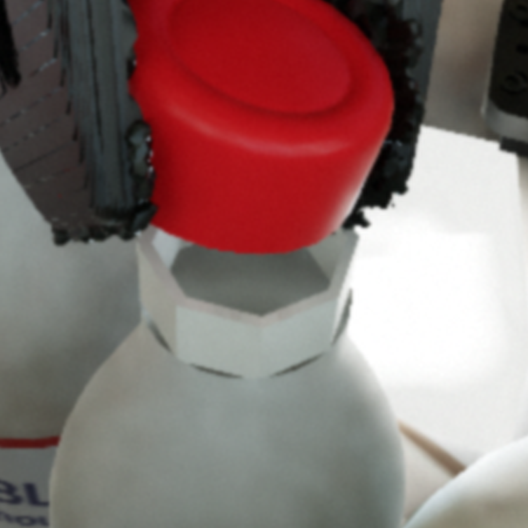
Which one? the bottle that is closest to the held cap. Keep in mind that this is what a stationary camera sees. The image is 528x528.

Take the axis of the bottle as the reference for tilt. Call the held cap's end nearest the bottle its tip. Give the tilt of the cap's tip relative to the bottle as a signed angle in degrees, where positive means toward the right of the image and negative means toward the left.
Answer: -13.6°
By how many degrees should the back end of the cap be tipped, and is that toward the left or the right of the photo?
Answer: 13.6°, toward the left.
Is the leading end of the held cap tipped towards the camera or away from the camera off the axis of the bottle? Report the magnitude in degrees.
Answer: 5.5 deg towards
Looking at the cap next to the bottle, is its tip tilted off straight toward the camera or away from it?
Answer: Its tip is tilted off toward the camera.
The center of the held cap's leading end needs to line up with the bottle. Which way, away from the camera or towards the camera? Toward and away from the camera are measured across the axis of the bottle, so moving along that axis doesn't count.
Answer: Towards
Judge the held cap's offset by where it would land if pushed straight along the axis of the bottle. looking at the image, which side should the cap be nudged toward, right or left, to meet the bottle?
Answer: right
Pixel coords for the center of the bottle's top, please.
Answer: (252, 239)
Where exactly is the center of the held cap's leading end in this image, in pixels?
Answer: (223, 150)
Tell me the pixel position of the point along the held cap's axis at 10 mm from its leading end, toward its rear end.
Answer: (250, 80)
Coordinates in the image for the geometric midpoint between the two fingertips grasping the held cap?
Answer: (245, 218)
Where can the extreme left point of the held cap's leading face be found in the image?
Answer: (73, 111)
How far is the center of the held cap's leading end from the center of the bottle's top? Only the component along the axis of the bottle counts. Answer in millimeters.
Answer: 10.8 mm
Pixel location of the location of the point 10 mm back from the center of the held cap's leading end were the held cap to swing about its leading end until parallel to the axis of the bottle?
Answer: (225, 81)
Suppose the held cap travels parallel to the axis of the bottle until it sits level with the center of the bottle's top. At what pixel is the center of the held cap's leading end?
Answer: (221, 213)
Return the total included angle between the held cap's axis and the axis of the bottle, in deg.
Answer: 14.6
